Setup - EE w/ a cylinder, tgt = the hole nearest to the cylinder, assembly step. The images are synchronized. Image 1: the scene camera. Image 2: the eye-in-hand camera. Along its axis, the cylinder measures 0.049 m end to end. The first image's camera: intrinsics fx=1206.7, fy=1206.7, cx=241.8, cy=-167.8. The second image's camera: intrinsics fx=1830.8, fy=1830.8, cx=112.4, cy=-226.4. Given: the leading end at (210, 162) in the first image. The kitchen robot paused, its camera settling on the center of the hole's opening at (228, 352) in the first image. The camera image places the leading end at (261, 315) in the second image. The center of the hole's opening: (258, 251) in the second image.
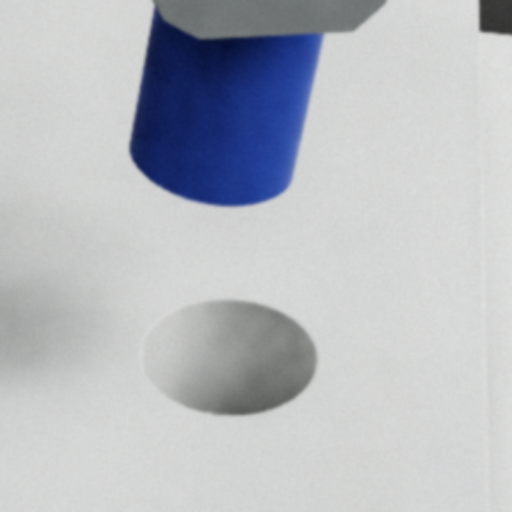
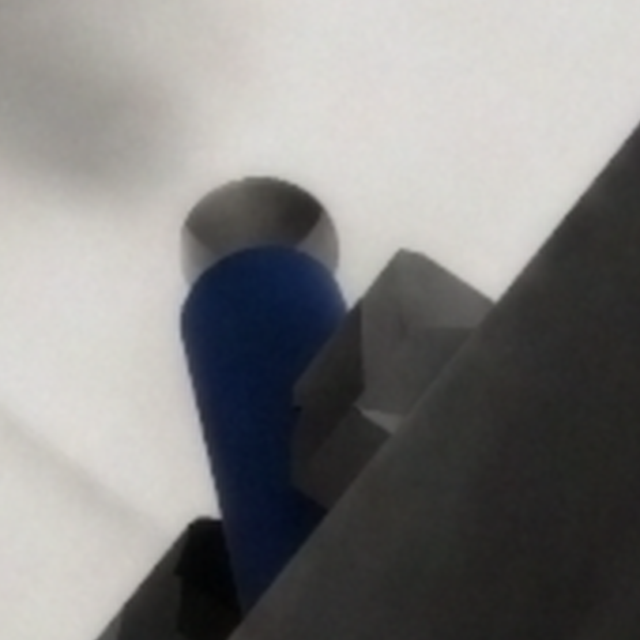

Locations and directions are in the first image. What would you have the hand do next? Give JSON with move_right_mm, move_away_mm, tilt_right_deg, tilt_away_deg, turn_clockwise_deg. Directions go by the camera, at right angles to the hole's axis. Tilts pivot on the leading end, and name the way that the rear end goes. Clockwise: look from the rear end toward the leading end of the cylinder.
{"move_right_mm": 2.5, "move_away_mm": -2.5, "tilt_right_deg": -8, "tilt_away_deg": 0, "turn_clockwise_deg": 0}
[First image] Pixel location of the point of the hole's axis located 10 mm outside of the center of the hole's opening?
(233, 261)
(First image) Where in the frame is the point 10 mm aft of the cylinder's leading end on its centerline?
(229, 67)
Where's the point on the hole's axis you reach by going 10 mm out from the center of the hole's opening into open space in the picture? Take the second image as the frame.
(263, 300)
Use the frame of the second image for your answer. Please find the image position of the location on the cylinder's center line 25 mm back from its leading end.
(315, 496)
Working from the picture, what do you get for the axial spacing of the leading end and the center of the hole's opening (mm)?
19 mm
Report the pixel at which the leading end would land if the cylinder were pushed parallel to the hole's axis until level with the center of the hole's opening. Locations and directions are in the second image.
(250, 221)
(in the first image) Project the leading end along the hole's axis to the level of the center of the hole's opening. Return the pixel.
(204, 334)
